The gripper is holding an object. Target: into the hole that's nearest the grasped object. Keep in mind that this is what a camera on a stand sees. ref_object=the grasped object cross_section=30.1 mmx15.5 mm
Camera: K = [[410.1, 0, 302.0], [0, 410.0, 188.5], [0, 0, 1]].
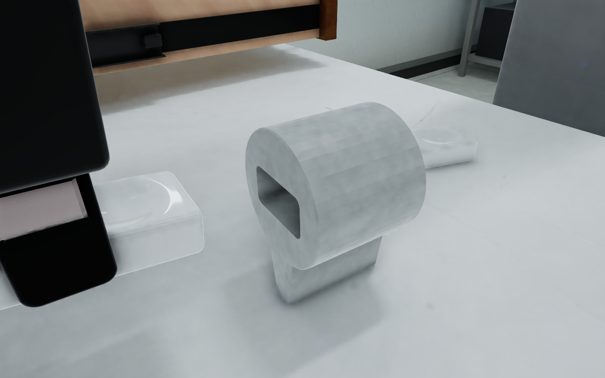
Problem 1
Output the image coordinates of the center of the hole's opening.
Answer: (276, 200)
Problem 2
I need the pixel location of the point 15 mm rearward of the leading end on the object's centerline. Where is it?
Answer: (140, 219)
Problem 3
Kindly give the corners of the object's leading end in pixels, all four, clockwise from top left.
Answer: (173, 168), (206, 212), (206, 252), (175, 204)
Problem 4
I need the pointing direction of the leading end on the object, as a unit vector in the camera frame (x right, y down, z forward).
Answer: [0.83, -0.20, 0.52]
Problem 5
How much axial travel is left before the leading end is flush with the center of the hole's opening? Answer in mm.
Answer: 30 mm
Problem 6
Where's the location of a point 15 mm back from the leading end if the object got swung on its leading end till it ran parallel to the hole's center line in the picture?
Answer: (141, 223)
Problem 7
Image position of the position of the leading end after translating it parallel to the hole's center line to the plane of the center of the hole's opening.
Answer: (270, 182)
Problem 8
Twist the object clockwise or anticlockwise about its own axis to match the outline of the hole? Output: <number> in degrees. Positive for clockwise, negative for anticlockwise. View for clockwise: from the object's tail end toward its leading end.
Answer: -2
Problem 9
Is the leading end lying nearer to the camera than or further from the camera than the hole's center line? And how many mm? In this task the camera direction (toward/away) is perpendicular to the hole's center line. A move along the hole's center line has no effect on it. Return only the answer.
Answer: 0 mm
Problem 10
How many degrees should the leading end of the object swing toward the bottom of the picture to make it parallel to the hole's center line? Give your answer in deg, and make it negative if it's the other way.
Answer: -5
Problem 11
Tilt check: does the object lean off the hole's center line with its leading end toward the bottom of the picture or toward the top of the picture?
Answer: Down
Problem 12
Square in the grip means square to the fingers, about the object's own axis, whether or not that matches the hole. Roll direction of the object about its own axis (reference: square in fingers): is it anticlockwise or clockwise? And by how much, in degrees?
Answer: 1° clockwise
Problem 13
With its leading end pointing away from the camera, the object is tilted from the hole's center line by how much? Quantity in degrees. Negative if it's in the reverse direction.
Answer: 5
